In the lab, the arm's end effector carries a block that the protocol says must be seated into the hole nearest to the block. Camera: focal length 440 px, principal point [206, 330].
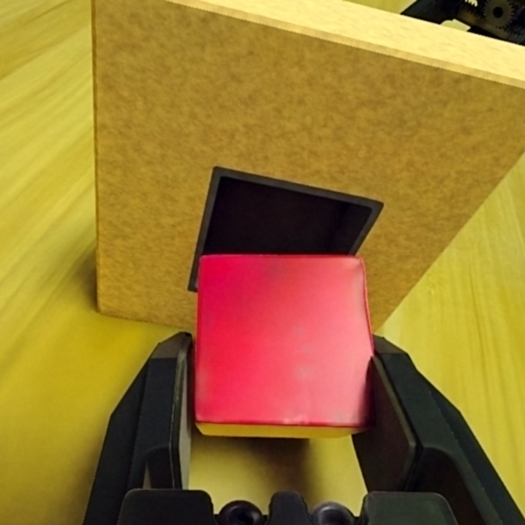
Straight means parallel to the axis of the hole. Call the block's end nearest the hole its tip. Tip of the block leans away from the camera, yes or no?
No

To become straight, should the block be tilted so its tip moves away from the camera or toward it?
It should be tilted so its tip moves away from the camera.

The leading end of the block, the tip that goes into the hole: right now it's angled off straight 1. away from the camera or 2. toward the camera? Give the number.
2

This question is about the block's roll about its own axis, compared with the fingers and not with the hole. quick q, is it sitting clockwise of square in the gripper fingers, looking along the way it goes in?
yes

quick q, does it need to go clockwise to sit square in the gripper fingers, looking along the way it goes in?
no

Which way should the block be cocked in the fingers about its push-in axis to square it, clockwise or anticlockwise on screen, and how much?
anticlockwise, 2°

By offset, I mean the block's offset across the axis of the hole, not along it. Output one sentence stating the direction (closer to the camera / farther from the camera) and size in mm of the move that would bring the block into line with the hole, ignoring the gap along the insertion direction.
Move it 4 mm closer to the camera.

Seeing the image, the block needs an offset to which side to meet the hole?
The right

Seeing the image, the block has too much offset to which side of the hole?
The left

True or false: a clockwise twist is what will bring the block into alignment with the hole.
True

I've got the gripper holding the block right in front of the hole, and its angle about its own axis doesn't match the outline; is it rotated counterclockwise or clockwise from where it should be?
It's rotated 11° counterclockwise from where it should be.
